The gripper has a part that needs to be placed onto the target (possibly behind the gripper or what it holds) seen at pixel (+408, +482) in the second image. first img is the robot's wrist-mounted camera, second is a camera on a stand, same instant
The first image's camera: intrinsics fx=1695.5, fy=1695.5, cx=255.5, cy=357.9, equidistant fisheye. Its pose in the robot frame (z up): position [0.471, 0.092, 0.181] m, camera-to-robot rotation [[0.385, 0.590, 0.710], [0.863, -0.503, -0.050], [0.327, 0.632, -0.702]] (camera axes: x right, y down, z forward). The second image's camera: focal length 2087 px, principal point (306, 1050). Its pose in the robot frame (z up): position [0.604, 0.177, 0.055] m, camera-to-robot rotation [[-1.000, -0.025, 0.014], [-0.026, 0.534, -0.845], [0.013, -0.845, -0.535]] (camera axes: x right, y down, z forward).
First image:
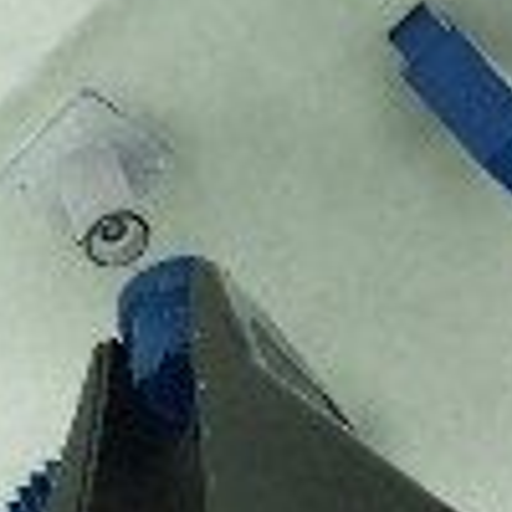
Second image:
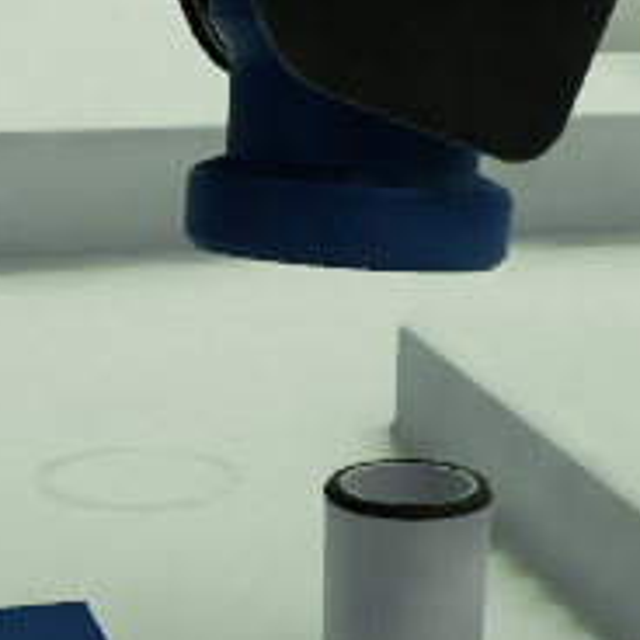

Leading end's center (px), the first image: (177, 303)
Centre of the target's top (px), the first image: (118, 241)
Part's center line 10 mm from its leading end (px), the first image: (191, 358)
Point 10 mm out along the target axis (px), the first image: (141, 291)
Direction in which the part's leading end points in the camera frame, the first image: [-0.20, -0.65, 0.73]
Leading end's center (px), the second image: (345, 256)
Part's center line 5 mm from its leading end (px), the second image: (354, 136)
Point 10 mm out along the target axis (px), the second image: (417, 270)
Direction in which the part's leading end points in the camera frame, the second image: [-0.07, 0.90, 0.43]
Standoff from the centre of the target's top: 11.2 mm
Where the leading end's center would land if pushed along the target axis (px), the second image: (339, 498)
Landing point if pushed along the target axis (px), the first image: (150, 247)
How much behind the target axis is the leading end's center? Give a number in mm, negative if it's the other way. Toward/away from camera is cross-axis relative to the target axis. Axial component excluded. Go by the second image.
-2.9
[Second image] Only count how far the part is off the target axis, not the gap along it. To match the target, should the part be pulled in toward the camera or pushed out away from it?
Pushed out
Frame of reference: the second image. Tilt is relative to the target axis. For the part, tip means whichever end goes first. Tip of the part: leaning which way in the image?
Left
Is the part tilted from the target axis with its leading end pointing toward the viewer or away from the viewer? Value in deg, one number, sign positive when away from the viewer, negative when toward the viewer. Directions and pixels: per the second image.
-7.1
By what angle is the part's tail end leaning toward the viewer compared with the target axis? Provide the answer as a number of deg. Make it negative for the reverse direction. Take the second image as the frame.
-7.1
